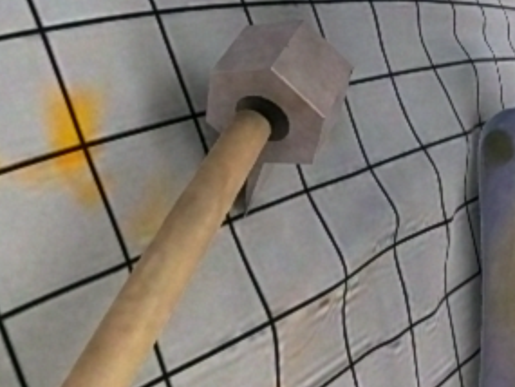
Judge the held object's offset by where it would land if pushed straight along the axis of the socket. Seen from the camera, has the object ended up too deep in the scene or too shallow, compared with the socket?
Too deep
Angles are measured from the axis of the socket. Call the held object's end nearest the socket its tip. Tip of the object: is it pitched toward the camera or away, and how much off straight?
Toward, 2°
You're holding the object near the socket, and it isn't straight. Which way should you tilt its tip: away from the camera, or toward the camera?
away
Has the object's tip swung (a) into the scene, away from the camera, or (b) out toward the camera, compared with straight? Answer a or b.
b
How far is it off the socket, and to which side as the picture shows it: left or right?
1 mm to the left
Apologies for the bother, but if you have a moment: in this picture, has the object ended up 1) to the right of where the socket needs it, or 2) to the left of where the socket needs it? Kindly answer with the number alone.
2
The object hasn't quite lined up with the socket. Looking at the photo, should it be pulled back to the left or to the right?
It should be pulled back to the right.
